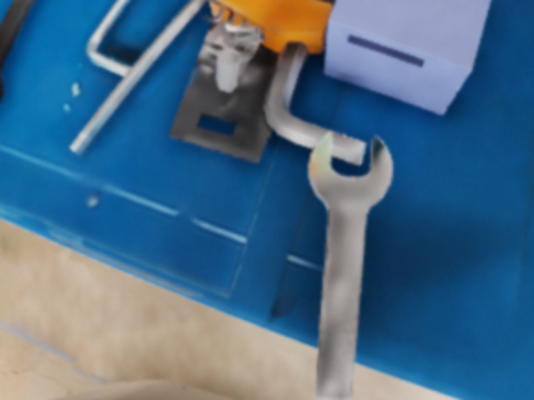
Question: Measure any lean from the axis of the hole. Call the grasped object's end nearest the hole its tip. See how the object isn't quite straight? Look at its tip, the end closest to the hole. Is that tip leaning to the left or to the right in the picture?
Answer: Left
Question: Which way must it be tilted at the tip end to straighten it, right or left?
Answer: right
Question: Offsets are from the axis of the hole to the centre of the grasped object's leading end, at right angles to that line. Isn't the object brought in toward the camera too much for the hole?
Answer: Yes
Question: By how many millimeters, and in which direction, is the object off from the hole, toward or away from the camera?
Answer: 2.3 mm toward the camera
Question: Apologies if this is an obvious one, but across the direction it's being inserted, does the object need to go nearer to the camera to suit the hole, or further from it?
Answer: further
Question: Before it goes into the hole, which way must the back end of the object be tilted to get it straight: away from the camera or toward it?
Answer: The back end must be tilted 3.0° toward the camera.
